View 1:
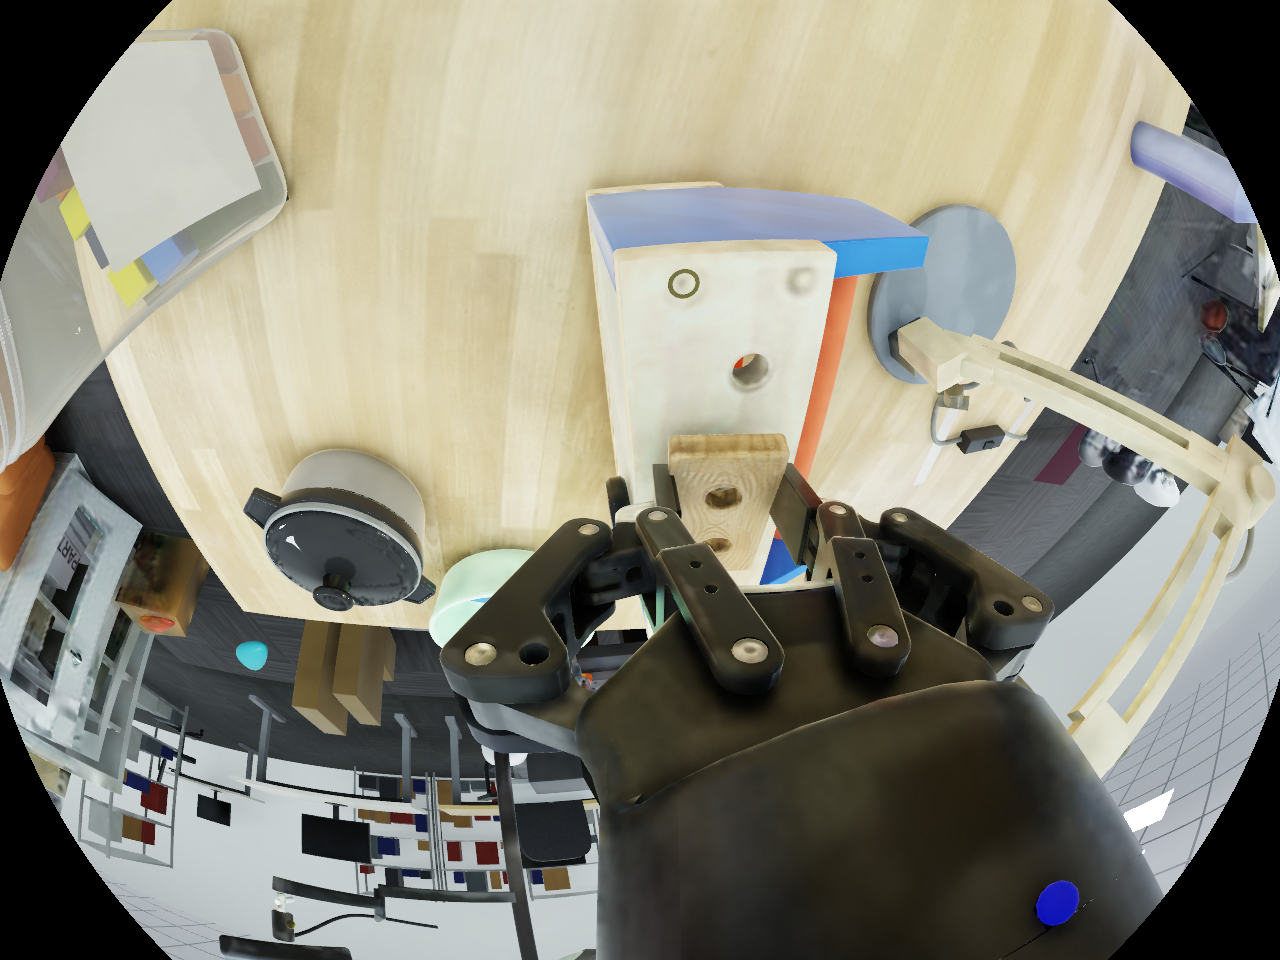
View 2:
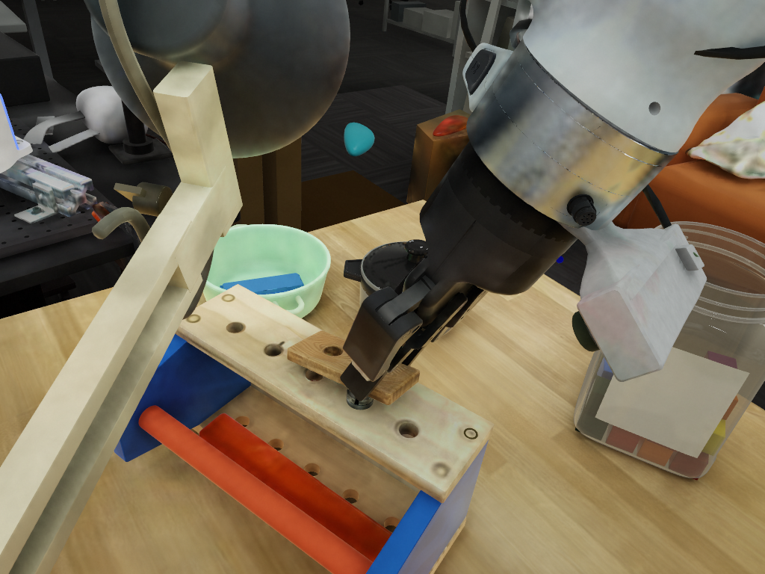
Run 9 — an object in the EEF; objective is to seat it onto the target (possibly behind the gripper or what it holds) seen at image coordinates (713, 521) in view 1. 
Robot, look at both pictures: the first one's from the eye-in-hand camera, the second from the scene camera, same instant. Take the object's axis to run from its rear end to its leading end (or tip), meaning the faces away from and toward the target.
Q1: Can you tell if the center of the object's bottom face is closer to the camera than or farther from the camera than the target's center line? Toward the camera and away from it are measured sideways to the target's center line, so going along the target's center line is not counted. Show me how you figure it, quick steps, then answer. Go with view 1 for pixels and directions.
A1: View 1: leading end at (716, 506), target at (713, 521)
View 2: leading end at (351, 370), target at (322, 368)
Let g be the gap along the axis, d the offset away from view 1's camera, and s the offset to the right in view 1
s ≈ 3.4 mm
In view 1 it looks -5.4 mm out along the axis: 0.82 g + 0.58 d - 0.01 s = -5.4
In view 2 it looks 20.6 mm across the axis (right is positive): -0.93 d - 0.36 s = 20.6
Solving: g = 10.1 mm, d = -23.5 mm
Final answer: Closer
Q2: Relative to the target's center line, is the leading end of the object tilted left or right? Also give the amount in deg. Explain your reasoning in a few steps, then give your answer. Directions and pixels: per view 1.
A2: Leading end at (716, 506)
10 mm back along its center line: (719, 527)
If it were straight, that would be at (723, 525)
The difference has a component of 5.1 px left
At about 2.52 px/mm, that's 5.1 / 2.52 = 2.0 mm
Its rear end leans asin(2.0 / 10) = 12° that way, so its leading end points right
Final answer: Right, 12 degrees
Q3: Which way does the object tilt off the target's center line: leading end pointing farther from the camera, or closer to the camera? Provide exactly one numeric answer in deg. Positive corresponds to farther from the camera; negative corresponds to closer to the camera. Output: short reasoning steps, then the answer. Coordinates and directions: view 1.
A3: Leading end at (716, 506)
10 mm back along its center line: (719, 527)
If it were straight, that would be at (723, 525)
The difference has a component of 0.8 px farther from the camera
At about 1.42 px/mm, that's 0.8 / 1.42 = 0.6 mm
Its rear end leans asin(0.6 / 10) = 3° that way, so its leading end points closer to the camera
Final answer: -3
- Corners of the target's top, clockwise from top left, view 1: (616, 260), (839, 251), (747, 621), (648, 642)
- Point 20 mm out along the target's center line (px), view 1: (726, 556)
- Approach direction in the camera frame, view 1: [-0.18, -0.71, 0.68]
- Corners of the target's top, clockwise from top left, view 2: (170, 321), (237, 283), (496, 422), (445, 492)
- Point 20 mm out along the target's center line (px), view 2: (323, 347)
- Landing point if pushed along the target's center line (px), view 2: (351, 380)
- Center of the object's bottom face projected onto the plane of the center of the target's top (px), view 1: (710, 488)
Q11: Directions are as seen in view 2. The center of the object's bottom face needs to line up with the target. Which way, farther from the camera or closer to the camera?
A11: Farther
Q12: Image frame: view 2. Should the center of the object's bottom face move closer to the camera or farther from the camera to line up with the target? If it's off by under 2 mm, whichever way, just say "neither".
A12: Farther
